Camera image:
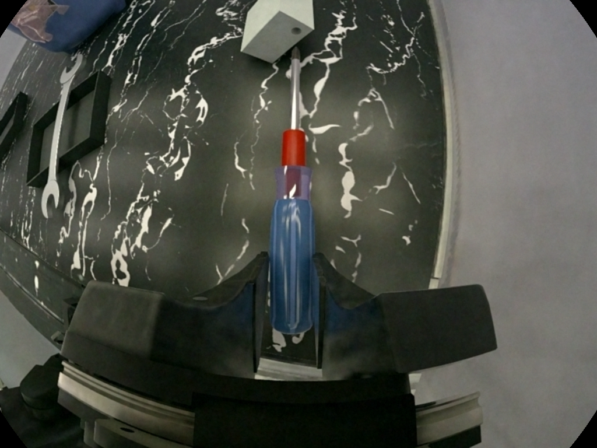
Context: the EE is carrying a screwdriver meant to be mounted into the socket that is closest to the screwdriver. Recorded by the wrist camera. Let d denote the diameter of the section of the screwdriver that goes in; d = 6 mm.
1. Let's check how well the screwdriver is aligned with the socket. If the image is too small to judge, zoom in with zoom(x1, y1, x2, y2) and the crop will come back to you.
zoom(260, 0, 360, 100)
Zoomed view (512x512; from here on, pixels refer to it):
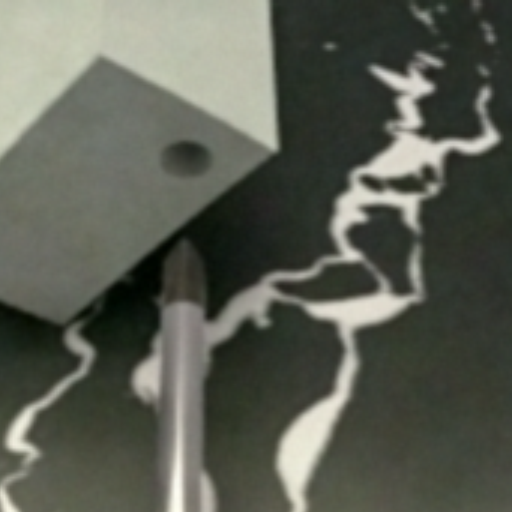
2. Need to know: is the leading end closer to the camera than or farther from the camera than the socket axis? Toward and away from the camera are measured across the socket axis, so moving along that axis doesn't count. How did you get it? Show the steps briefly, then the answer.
Leading end at [184, 240], socket at [185, 159]
Gap along the axis ≈ 13.9 mm
Pushed straight in, it lands at [185, 182]
Its miss has a component of 23.0 px farther from the camera
Scale that way ≈ 4.34 px/mm
Offset = 23.0 / 4.34 = 5.3 mm
Final answer: Farther
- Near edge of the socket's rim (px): [186, 140]
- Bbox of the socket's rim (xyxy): [158, 141, 213, 178]
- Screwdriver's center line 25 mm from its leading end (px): [181, 360]
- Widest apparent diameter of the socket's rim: 56 px
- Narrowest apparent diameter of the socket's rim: 37 px
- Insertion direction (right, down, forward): [0.00, -1.00, 0.04]
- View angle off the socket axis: 42°
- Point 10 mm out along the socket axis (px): [185, 201]
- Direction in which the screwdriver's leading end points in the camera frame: [0.01, -1.00, 0.05]
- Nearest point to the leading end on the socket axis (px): [185, 217]
